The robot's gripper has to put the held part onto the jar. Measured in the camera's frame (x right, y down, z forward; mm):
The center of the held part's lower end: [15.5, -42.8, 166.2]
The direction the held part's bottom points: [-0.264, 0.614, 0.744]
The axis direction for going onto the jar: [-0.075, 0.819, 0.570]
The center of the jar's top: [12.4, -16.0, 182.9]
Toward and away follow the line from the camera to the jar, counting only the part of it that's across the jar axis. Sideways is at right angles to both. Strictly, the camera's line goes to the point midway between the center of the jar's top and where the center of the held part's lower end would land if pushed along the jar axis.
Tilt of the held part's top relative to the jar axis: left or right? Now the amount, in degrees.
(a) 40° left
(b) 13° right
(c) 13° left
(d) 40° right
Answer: b
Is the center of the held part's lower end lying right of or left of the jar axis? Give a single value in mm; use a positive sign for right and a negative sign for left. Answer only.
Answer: 0.6
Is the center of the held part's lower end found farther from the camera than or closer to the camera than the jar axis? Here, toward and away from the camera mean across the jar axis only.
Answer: Farther
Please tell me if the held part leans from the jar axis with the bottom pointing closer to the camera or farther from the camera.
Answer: Farther
